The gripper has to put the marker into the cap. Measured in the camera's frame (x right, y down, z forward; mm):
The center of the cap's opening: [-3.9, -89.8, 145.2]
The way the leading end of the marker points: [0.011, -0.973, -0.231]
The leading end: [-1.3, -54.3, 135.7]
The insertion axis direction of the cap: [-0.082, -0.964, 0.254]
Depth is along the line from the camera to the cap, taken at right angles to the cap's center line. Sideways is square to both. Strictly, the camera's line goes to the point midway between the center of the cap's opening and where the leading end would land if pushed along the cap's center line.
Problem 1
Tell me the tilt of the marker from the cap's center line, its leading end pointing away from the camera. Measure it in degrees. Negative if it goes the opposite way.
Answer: -28

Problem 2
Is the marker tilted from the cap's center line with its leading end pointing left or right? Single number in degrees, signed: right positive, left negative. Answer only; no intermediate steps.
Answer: 6

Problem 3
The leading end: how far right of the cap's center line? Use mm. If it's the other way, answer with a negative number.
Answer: -0.5

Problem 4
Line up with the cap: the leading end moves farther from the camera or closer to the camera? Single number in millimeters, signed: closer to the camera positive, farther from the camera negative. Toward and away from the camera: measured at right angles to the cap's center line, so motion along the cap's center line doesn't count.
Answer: -0.1
